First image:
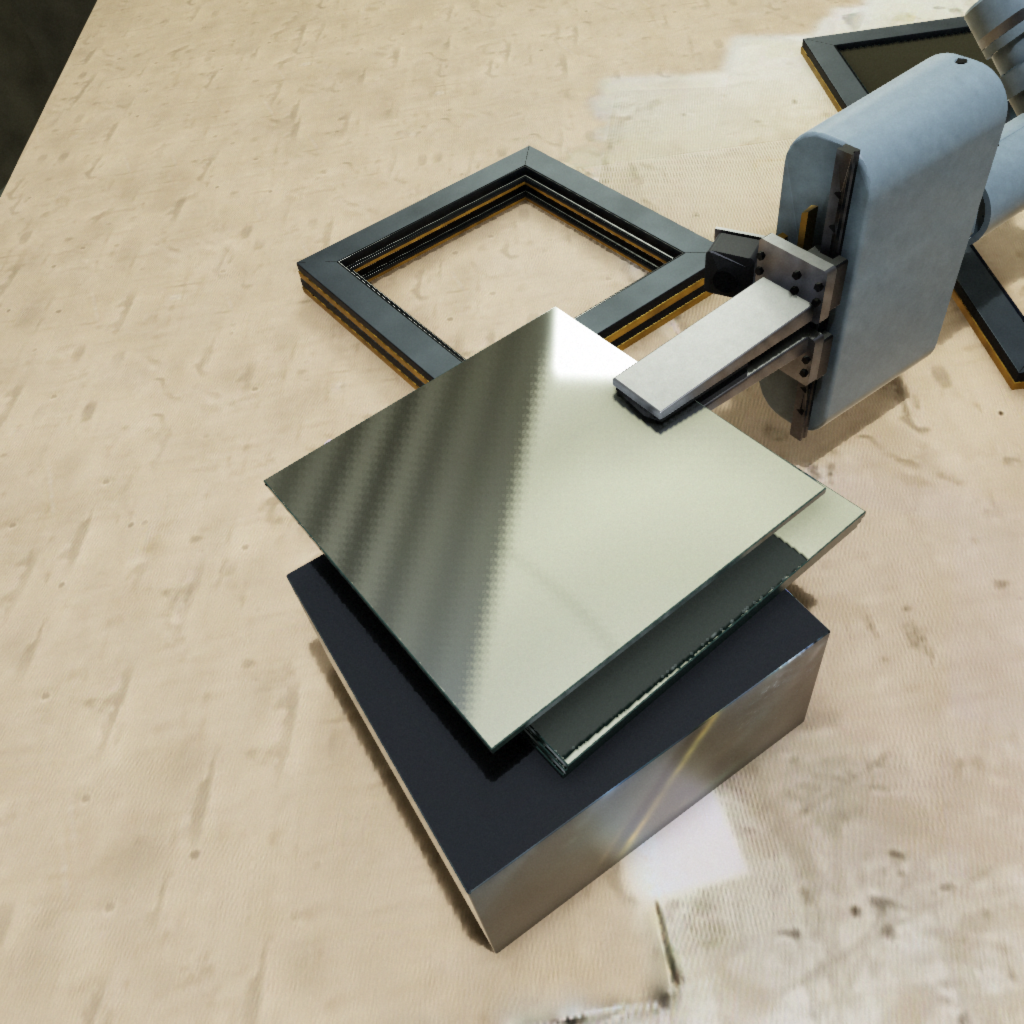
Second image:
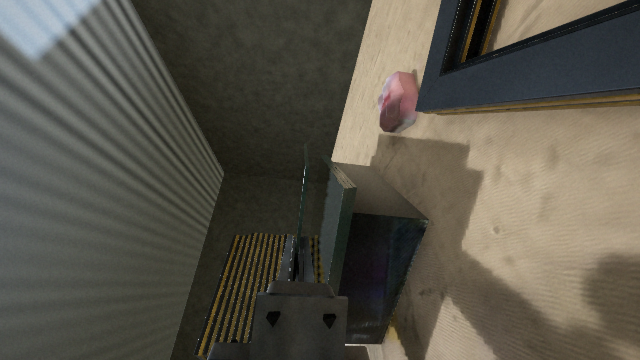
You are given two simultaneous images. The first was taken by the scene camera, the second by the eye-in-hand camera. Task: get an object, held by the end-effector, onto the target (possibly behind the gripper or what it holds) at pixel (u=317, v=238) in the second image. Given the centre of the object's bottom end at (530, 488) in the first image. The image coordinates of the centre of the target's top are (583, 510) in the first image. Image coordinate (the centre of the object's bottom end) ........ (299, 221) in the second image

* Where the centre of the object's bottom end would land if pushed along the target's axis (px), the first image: (535, 521)
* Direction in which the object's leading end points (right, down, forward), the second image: [0.99, 0.11, 0.11]
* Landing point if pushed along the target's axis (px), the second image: (317, 222)
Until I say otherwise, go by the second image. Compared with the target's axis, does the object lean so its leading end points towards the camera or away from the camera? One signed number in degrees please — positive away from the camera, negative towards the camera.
0
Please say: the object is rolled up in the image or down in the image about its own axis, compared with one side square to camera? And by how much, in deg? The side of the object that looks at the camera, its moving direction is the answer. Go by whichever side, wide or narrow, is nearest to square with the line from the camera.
27° down
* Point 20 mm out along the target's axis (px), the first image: (580, 478)
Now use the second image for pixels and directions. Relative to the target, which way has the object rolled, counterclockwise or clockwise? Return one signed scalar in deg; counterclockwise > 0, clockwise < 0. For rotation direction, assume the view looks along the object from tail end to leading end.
-1
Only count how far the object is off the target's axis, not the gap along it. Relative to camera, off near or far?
Far
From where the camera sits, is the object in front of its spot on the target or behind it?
behind
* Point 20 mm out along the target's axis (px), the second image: (298, 237)
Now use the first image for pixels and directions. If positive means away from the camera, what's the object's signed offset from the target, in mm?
-2.9 mm
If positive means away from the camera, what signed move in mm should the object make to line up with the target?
+2.9 mm
